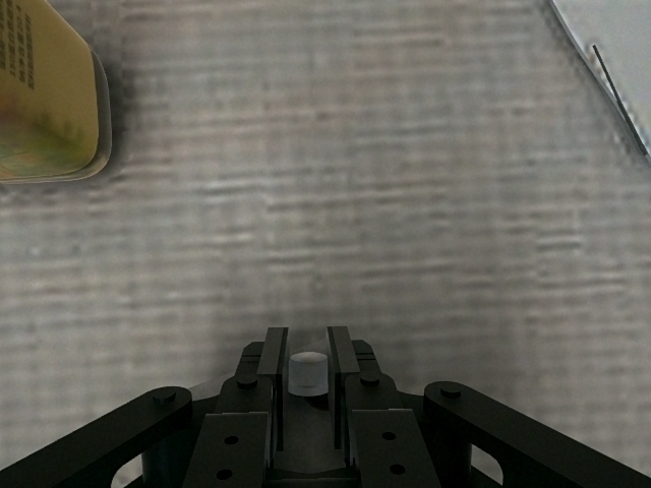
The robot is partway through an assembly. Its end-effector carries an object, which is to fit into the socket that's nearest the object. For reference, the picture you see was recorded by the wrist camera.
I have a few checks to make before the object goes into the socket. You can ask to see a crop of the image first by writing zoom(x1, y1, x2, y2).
zoom(250, 330, 380, 460)
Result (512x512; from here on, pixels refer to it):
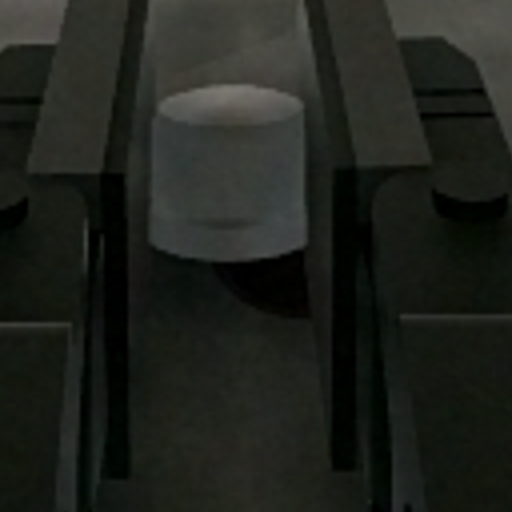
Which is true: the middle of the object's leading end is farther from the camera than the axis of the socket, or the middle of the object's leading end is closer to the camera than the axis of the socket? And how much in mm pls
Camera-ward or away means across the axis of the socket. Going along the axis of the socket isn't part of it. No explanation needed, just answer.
2.3 mm closer
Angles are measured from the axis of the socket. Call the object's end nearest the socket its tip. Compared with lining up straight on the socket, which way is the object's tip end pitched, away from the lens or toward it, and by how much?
Toward the lens, 23°
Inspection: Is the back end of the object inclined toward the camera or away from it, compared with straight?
The back end is inclined 23° away from the camera.
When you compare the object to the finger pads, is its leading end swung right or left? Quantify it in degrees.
0 deg
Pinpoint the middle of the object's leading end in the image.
(230, 231)
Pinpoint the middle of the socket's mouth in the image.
(309, 245)
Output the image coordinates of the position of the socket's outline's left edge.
(220, 247)
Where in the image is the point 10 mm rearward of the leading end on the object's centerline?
(230, 111)
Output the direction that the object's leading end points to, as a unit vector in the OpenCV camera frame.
[0.00, 1.00, 0.04]
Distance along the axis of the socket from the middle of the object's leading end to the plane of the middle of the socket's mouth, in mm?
3.8 mm
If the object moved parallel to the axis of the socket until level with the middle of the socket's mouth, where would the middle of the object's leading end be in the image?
(231, 266)
